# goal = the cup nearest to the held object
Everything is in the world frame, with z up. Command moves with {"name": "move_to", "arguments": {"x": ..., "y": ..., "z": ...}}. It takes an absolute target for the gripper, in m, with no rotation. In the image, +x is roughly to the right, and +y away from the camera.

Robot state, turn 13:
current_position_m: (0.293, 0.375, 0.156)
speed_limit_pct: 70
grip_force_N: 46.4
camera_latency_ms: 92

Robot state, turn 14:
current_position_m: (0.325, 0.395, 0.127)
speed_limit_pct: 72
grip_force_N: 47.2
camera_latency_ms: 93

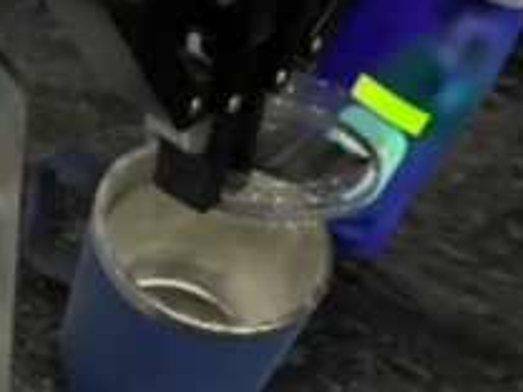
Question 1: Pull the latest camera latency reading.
93 ms

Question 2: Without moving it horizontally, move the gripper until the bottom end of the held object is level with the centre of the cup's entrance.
{"name": "move_to", "arguments": {"x": 0.325, "y": 0.395, "z": 0.109}}

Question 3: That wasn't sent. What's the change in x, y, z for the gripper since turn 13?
(0.032, 0.020, -0.029)

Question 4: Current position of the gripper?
(0.325, 0.395, 0.127)

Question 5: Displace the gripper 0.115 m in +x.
{"name": "move_to", "arguments": {"x": 0.440, "y": 0.395, "z": 0.127}}
